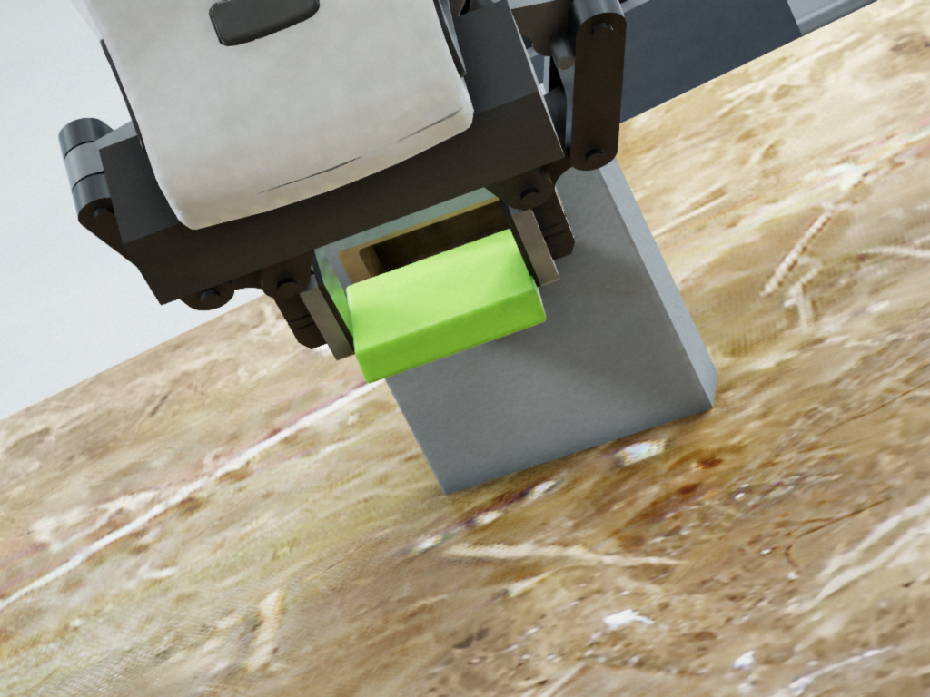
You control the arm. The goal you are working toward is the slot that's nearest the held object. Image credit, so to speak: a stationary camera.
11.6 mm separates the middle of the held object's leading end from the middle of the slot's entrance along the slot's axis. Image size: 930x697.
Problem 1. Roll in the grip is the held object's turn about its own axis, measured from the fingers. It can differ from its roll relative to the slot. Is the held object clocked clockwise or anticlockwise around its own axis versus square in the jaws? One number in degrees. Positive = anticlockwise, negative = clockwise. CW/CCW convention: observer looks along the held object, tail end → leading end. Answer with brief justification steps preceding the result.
Across its leading end, its midline runs from (351, 302) to (524, 240)
Square in the fingers, that would run from (351, 302) to (524, 239)
So it's rolled about 0°
Answer: 0
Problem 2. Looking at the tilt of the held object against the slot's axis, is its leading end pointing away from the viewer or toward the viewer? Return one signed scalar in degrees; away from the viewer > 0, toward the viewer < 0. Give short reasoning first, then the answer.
Leading end at (437, 271)
30 mm back along its center line: (444, 311)
If it were straight, that would be at (421, 326)
The difference has a component of 18.7 px toward the viewer
At about 3.4 px/mm, that's 18.7 / 3.4 = 5.5 mm
Its tail end leans asin(5.5 / 30) = 11° that way, so its leading end points away from the viewer
Answer: 11
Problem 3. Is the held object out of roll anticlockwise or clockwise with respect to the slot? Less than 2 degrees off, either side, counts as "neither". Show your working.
Across its leading end, its midline runs from (351, 302) to (524, 240)
Matched to the slot, that would run from (354, 308) to (521, 233)
So it's rolled about 5° clockwise
Answer: Clockwise
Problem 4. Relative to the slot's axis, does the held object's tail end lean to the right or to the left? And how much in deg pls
Right, 9 degrees
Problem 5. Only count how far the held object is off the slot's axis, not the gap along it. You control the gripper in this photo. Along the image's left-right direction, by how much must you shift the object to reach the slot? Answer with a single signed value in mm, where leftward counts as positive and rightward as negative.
-1.4 mm
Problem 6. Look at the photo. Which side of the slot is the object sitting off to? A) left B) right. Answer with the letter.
A
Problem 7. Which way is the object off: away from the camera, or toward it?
away
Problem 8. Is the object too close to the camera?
No.
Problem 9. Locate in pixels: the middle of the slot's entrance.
(452, 238)
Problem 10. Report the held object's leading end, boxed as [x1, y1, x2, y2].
[344, 223, 530, 318]
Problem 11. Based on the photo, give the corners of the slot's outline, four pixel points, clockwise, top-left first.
(357, 250), (530, 189), (548, 227), (376, 287)
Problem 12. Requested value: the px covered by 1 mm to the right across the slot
3.8
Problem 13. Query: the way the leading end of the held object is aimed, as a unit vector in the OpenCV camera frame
[-0.07, -0.36, 0.93]
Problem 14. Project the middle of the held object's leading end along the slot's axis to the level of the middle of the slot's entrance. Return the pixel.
(443, 250)
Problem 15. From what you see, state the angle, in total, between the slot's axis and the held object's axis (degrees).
14 degrees
